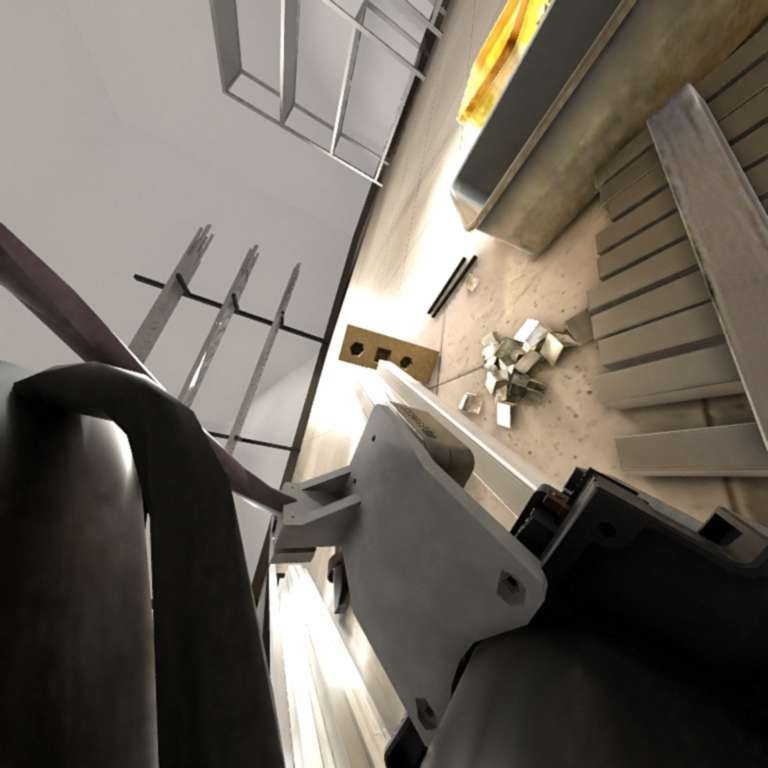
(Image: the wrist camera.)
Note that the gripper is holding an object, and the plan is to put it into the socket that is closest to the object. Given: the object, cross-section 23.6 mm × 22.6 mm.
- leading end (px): (383, 367)
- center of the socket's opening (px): (382, 356)
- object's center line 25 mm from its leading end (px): (388, 371)
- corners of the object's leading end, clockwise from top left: (379, 359), (391, 362), (387, 375), (375, 373)
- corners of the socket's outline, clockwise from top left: (377, 346), (391, 350), (387, 365), (373, 362)
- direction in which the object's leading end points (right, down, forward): [-0.30, -0.32, 0.90]

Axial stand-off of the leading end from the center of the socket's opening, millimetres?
Hard to tell from this far: probably 21 to 66 mm. A closer look would help.
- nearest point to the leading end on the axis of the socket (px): (387, 359)
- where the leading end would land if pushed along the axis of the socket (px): (379, 364)
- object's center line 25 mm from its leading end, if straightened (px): (387, 370)

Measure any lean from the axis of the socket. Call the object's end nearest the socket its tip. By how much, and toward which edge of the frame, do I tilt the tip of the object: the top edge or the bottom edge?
4° toward the bottom edge

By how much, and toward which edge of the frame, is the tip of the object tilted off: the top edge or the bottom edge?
4° toward the top edge

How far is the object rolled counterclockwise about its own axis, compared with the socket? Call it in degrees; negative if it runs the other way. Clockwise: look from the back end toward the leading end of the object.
2

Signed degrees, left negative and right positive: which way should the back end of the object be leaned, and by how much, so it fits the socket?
-3°

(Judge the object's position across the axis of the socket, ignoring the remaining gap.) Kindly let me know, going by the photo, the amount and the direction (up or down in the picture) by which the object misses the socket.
Down, 14.2 mm

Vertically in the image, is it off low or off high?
Low
